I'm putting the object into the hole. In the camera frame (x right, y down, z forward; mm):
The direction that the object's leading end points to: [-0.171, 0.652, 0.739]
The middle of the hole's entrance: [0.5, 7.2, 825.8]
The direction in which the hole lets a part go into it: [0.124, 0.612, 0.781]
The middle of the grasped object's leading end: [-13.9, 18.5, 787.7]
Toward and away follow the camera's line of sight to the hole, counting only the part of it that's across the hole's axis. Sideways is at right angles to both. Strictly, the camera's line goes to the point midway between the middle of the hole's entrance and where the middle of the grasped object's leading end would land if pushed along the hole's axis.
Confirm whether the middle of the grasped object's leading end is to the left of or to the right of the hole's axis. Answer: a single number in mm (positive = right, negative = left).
-16.8

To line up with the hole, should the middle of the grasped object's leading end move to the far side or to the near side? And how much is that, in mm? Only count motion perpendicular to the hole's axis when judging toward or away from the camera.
Far side, 29.9 mm

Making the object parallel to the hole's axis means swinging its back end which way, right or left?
Left

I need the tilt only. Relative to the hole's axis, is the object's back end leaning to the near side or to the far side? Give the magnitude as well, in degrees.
0 degrees
